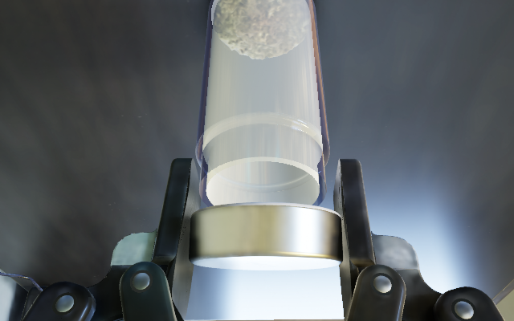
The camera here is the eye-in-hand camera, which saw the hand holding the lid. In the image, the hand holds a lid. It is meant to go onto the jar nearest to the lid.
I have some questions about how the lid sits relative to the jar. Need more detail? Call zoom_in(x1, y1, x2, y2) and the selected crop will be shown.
zoom_in(170, 71, 420, 321)
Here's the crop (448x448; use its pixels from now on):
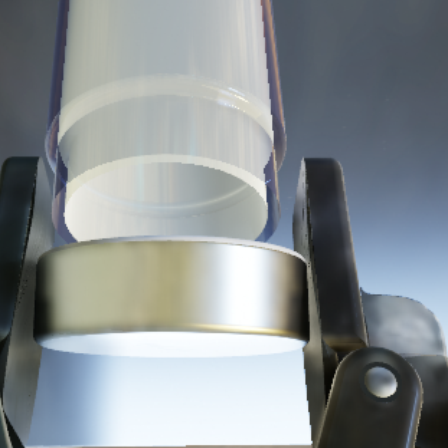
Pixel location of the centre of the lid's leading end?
(171, 263)
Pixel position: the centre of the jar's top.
(165, 162)
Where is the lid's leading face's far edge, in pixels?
(171, 284)
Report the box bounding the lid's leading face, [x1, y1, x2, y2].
[37, 234, 306, 284]
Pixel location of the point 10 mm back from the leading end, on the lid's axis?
(171, 323)
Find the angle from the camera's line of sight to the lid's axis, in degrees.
79
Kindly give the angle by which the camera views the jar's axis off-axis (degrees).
55
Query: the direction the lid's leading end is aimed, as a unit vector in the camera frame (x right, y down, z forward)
[0.01, -0.95, 0.30]
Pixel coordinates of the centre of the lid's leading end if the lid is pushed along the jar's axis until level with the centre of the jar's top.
(170, 161)
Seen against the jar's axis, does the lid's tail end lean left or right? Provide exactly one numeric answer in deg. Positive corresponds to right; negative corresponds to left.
-1
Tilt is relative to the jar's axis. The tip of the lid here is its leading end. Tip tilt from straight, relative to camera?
17° toward the camera.
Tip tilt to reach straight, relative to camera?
17° away from the camera.
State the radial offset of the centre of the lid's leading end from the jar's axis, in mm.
0.9
